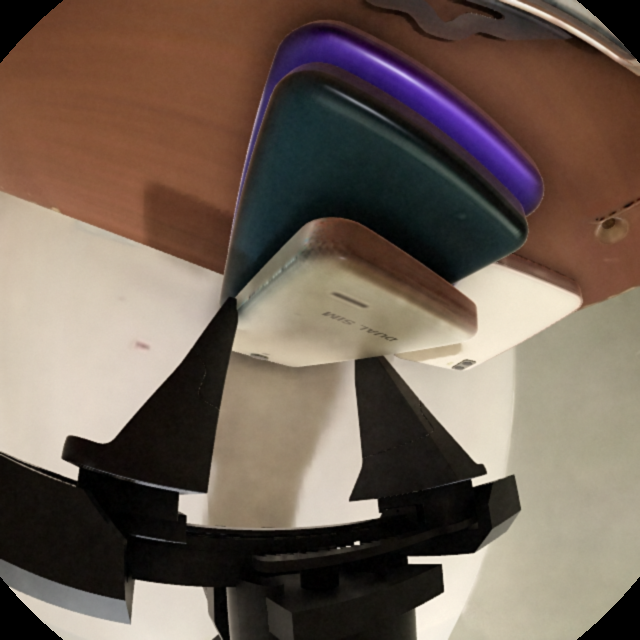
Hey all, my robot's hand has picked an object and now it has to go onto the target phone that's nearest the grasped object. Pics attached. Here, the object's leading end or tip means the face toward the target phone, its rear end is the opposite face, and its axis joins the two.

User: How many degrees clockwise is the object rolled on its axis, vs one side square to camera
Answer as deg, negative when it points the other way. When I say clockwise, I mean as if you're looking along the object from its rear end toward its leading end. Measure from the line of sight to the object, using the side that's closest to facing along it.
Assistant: 25
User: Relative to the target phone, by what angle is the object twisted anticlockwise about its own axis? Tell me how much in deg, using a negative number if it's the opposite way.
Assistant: -9
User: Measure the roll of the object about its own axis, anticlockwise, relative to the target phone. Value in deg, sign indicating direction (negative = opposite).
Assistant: -9
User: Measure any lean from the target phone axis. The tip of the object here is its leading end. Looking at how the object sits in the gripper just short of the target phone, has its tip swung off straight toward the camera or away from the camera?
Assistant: Its tip has swung 3° toward the camera.
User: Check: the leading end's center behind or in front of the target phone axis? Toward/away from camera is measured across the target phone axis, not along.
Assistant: behind
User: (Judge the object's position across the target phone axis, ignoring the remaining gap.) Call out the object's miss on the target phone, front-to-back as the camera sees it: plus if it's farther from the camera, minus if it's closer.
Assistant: +18.6 mm
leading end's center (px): (304, 320)
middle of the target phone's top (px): (314, 287)
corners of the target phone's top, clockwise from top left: (282, 66), (541, 241), (323, 349), (218, 311)
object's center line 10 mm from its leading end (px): (299, 342)
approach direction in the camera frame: [0.23, -0.90, 0.37]
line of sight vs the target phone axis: 62°
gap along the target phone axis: 7.1 mm
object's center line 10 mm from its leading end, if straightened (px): (298, 342)
